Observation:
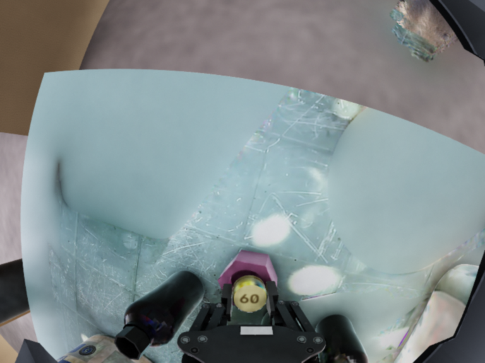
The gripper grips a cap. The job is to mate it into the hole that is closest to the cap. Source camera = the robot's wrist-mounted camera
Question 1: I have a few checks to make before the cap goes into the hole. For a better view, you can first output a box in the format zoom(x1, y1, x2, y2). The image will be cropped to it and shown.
zoom(200, 230, 300, 330)
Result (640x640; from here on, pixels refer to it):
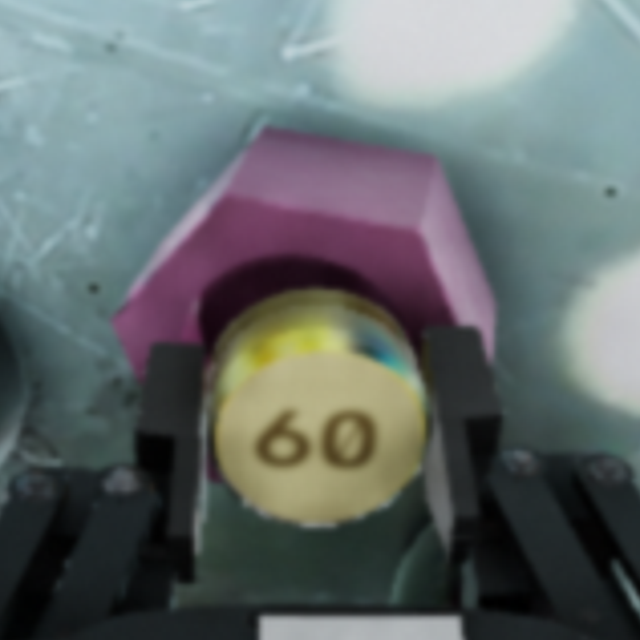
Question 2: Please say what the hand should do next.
Swing the cap's tail end 10 degrees left and 3 degrees away from the camera, pivoting on its leading end. Move the cap 3.0 mm left. Then slide it straight in.
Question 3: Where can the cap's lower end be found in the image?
(313, 379)
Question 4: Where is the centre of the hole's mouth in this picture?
(296, 361)
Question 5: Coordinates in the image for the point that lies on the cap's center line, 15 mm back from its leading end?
(316, 430)
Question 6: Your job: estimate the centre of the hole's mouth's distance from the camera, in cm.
21.8 cm
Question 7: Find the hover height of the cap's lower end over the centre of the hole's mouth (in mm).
5.5 mm
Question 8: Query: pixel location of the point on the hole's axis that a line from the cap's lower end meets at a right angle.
(289, 378)
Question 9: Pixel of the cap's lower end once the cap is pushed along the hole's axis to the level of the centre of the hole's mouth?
(318, 362)
